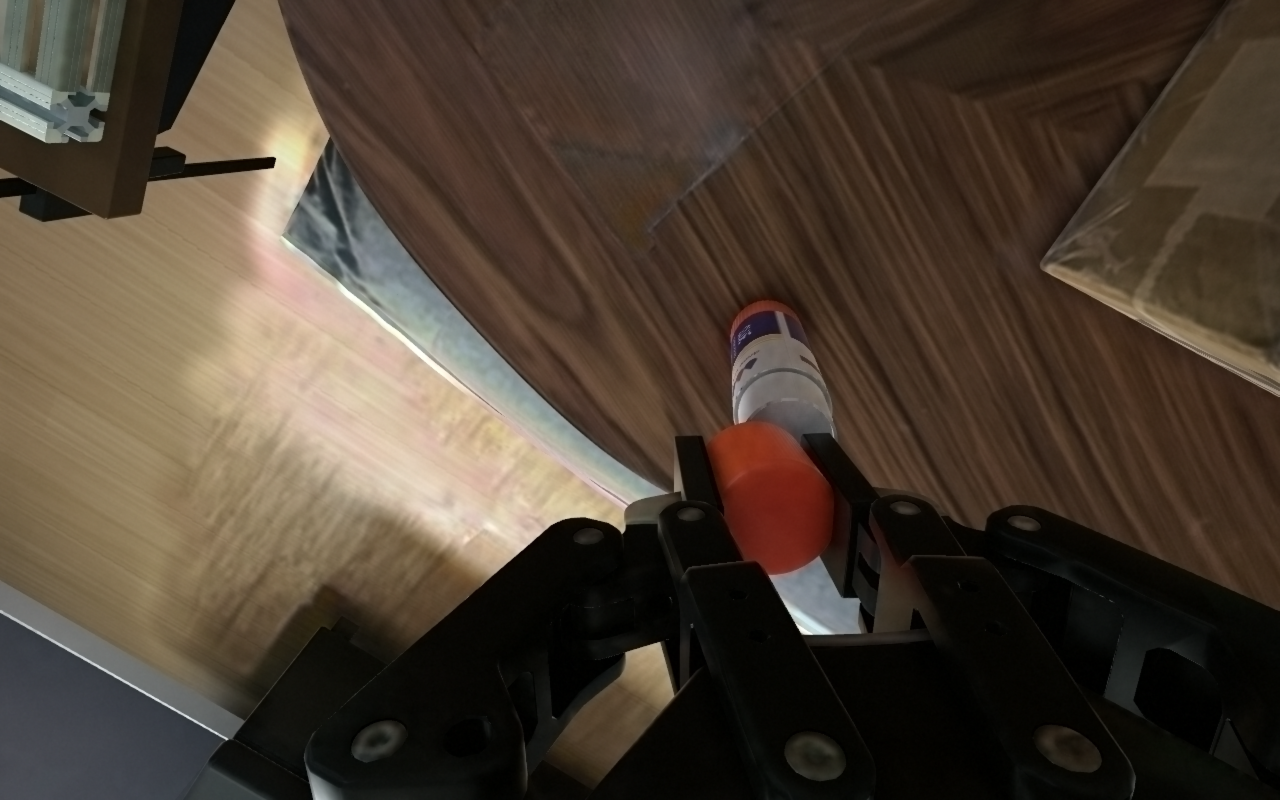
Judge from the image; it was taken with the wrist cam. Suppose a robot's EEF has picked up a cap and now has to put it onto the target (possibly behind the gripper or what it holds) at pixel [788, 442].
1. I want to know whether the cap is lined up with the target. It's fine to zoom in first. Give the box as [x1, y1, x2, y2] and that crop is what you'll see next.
[550, 290, 880, 620]
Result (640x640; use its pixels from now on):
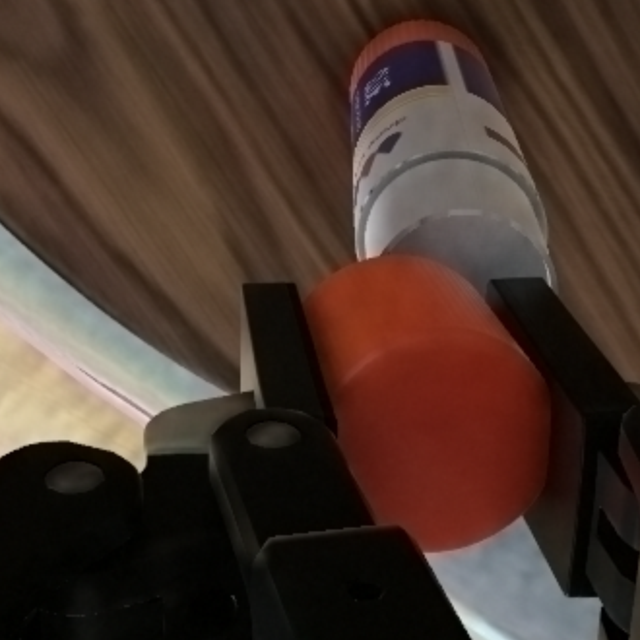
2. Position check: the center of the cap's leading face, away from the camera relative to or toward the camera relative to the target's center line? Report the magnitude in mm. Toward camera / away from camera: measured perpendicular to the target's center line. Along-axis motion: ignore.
Away, 3.5 mm
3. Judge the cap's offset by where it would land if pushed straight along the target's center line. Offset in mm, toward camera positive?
-3.5 mm
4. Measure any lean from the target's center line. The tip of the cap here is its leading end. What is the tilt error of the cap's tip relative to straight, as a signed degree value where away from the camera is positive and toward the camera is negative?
+3°
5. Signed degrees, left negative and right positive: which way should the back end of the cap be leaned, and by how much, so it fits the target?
-10°
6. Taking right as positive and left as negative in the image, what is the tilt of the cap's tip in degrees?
-10°
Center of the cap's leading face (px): (389, 356)
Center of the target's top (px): (462, 295)
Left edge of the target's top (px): (368, 307)
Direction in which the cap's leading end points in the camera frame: [-0.05, -0.28, 0.96]
